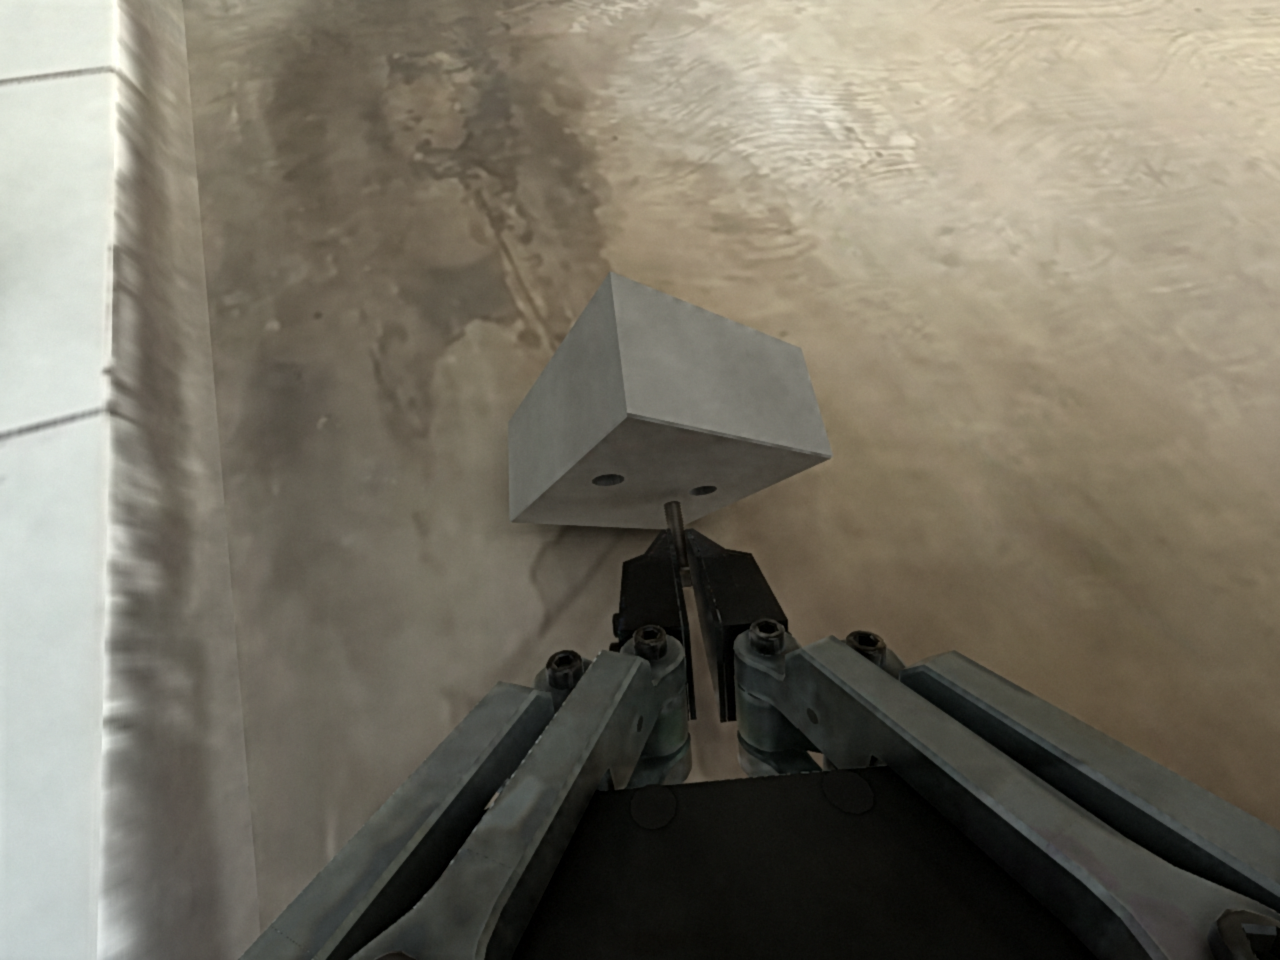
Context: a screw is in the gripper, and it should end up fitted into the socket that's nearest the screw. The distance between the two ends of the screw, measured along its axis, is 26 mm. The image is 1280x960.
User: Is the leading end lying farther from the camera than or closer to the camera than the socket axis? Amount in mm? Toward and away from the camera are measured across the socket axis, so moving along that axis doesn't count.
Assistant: 3 mm closer
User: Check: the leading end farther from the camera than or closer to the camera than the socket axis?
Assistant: Closer
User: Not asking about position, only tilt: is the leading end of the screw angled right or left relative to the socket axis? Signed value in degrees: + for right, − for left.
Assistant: 0
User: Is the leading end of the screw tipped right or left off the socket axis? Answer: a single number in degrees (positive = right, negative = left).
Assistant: 0
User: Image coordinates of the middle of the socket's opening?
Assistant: (702, 490)
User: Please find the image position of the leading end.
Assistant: (672, 503)
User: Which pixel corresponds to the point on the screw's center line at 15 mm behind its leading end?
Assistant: (679, 550)
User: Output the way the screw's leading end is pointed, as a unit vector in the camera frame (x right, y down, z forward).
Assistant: [-0.12, -0.93, 0.34]
